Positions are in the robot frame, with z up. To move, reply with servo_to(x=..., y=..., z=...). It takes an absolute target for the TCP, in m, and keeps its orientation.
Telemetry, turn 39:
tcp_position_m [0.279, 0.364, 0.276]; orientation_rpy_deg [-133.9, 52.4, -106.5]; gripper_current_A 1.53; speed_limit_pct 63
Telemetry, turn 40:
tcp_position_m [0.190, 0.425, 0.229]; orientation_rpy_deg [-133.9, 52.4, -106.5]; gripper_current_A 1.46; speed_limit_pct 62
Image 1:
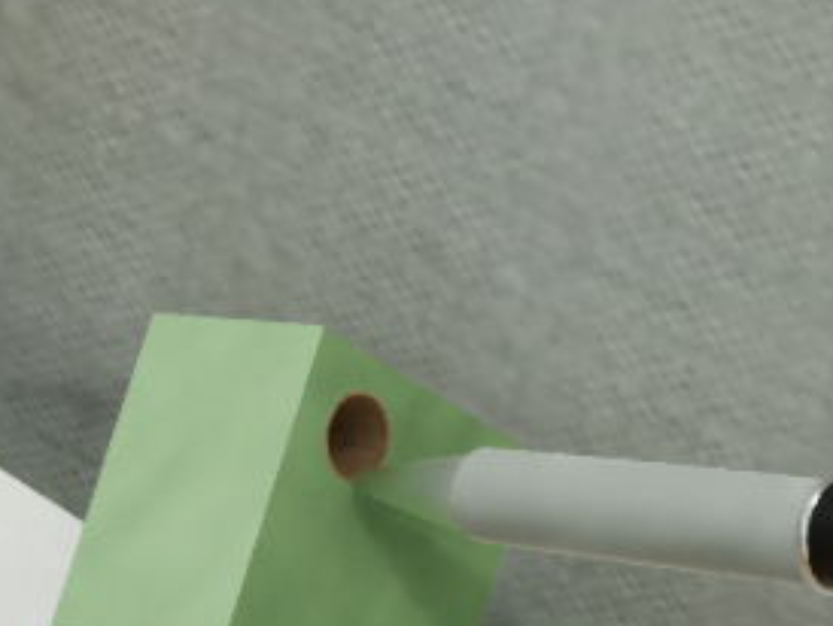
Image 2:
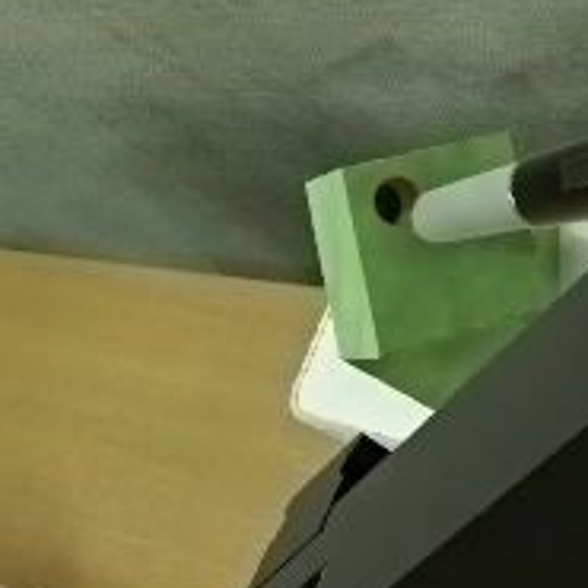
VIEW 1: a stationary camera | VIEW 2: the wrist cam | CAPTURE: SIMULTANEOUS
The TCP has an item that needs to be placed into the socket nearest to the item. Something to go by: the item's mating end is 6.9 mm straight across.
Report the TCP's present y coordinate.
0.425 m
